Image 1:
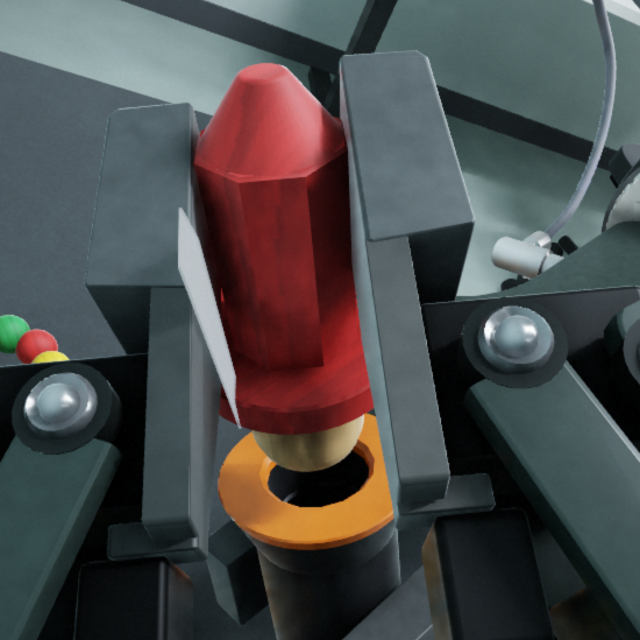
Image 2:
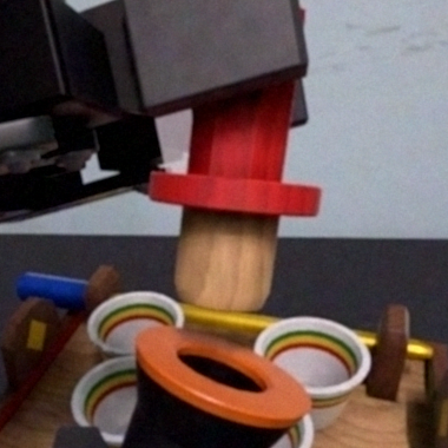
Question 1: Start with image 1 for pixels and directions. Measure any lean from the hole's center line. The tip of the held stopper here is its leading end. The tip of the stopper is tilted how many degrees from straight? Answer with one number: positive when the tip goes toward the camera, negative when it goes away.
-13°
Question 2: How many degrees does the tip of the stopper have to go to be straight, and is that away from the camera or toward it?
13°, toward the camera
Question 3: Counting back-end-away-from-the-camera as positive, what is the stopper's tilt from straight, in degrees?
-13 degrees
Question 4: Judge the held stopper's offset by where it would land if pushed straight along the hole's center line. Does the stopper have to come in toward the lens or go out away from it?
out
